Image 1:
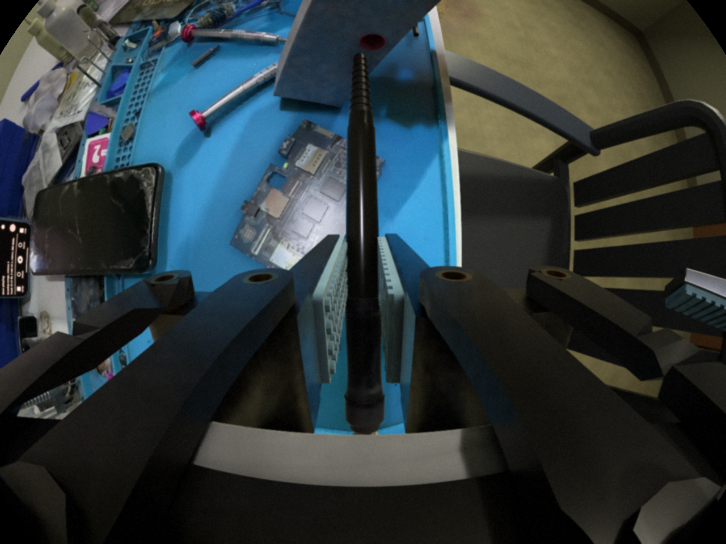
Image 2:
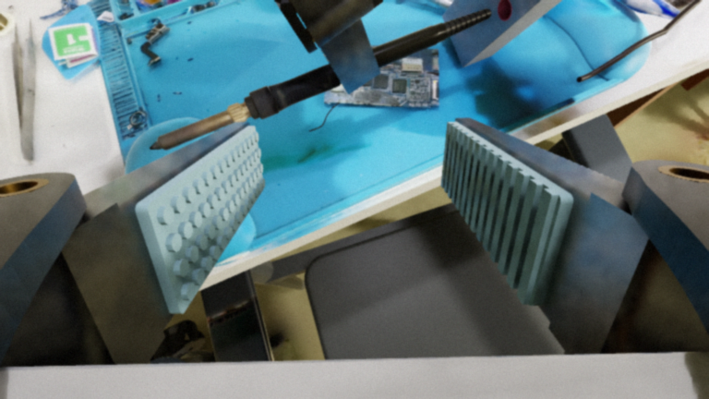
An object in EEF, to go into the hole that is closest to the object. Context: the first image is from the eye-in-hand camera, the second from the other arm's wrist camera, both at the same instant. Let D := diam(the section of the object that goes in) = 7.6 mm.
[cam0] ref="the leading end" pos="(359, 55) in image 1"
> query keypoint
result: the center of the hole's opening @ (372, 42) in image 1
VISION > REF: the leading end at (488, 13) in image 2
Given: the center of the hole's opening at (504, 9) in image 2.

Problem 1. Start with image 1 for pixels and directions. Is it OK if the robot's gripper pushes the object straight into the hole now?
Not yet. Move the object 6.1 mm to the right and 3.7 mm toward the viewer. Then push it straight in.
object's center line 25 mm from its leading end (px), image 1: (360, 95)
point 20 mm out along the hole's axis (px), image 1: (373, 71)
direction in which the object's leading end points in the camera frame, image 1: [-0.01, -1.00, -0.01]
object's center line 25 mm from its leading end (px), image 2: (456, 25)
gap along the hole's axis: 6.4 mm
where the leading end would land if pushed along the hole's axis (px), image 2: (496, 10)
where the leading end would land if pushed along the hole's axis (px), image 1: (359, 47)
